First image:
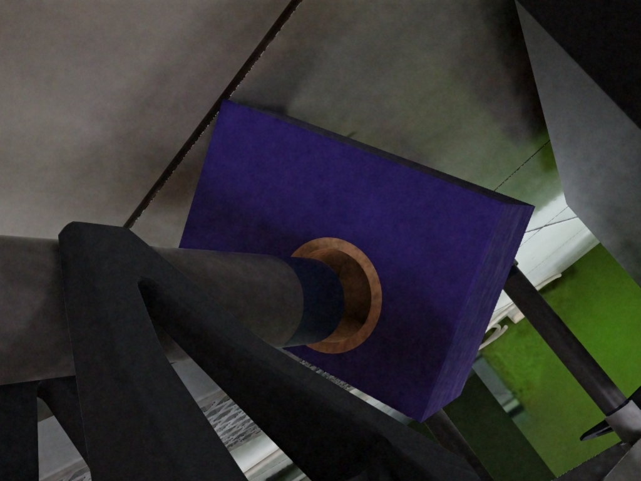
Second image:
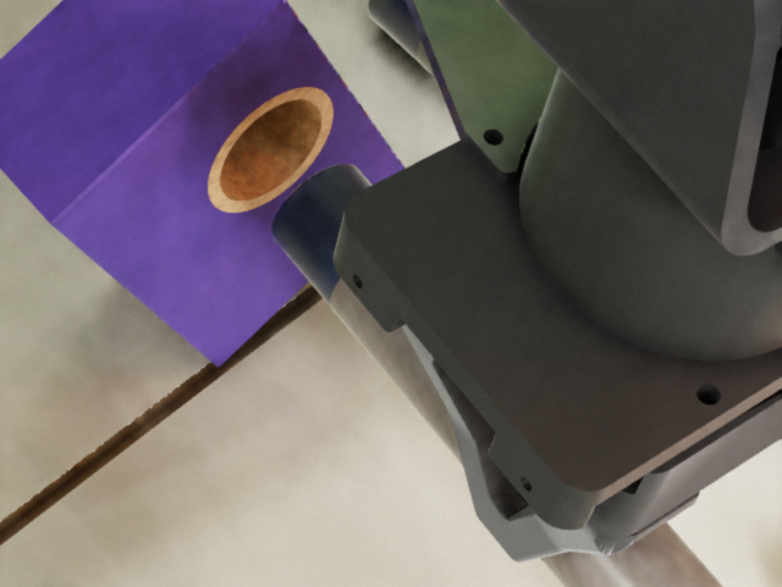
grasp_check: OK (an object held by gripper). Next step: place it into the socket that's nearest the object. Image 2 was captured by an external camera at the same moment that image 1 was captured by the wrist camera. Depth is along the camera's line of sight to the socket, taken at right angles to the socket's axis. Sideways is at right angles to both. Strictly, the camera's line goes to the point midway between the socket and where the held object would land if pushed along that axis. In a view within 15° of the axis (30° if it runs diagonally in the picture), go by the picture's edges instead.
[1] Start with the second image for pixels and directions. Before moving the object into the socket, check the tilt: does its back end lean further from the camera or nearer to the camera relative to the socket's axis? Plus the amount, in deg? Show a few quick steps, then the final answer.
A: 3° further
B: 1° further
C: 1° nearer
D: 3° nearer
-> Leading end at (314, 202)
50 mm back along its center line: (454, 366)
If it were straight, that would be at (463, 352)
The difference has a component of 4.7 px further from the camera
At about 1.85 px/mm, that's 4.7 / 1.85 = 2.5 mm
Its back end leans asin(2.5 / 50) = 3° that way, so its leading end points nearer to the camera
=> A

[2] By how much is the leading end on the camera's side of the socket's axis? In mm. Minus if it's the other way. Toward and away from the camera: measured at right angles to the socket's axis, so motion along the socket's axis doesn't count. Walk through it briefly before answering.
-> The second image: leading end at (314, 202), socket at (271, 150)
The first image: leading end at (307, 300), socket at (328, 295)
Let g be the gap along the axis, d the offset away from the second image's camera, and s the offset to the right in the second image
s ≈ -1.3 mm
In the second image it looks 14.7 mm out along the axis: 0.86 g + 0.5 d = 14.7
In the first image it looks 0.3 mm across the axis (down is positive): -0.52 d + 0.86 s = 0.3
Solving: g = 18.7 mm, d = -2.7 mm
=> 2.7

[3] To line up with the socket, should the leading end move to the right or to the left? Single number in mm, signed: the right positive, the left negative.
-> 1.3

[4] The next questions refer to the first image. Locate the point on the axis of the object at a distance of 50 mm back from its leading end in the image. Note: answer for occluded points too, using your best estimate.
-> (192, 304)

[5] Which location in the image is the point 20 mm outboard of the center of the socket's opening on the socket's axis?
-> (295, 301)

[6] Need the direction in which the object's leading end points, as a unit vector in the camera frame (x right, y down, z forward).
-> [0.49, 0.06, 0.87]

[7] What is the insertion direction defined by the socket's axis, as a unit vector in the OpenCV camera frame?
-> [0.47, -0.02, 0.88]

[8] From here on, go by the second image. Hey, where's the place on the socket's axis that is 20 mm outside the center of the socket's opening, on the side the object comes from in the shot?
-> (327, 206)

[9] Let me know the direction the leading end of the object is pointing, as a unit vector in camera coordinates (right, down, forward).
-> [-0.60, -0.70, 0.38]

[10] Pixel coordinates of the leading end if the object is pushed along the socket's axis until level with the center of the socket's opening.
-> (262, 150)

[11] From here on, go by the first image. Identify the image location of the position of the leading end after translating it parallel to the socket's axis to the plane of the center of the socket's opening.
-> (337, 294)
